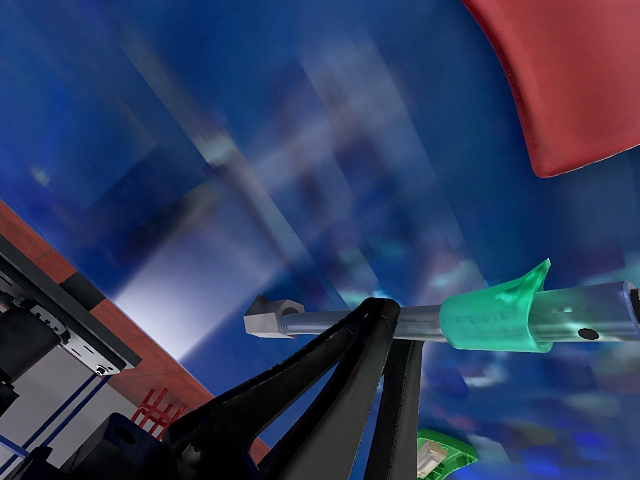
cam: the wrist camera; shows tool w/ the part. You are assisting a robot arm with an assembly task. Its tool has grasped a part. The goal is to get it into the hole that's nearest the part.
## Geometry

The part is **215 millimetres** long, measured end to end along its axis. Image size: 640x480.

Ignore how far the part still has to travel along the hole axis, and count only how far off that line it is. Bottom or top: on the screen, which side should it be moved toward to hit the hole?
top
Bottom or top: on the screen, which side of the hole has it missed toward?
bottom
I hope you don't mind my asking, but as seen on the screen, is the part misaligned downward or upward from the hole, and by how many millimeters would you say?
Downward, 3.1 mm
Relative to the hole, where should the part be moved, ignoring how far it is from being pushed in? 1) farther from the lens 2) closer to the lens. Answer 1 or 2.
1
